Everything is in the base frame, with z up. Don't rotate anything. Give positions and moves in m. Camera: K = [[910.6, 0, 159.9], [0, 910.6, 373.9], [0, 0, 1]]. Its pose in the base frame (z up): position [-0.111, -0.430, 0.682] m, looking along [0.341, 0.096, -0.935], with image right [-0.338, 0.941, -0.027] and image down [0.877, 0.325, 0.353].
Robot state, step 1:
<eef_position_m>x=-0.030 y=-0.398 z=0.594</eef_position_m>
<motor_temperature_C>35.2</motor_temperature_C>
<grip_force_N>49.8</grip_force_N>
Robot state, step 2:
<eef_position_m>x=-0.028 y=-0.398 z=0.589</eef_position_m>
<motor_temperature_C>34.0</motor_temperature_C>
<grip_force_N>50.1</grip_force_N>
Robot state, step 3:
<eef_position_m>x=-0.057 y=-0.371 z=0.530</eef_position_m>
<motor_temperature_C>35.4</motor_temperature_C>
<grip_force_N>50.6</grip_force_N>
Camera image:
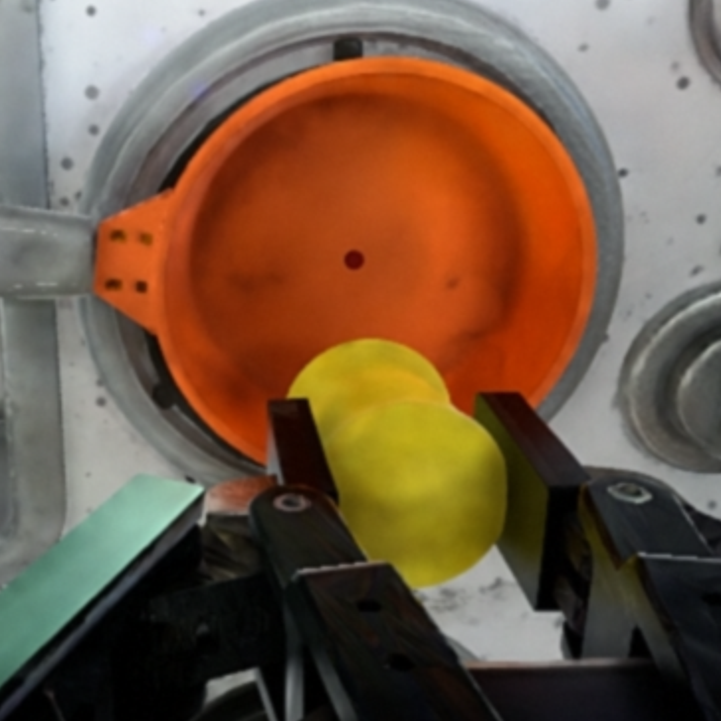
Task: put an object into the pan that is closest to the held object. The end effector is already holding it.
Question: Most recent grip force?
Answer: 50.6 N

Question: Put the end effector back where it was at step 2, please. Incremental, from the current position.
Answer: x=0.029 y=-0.027 z=0.059

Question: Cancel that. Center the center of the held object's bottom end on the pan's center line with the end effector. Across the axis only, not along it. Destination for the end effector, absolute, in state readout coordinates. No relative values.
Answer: x=-0.082 y=-0.380 z=0.530
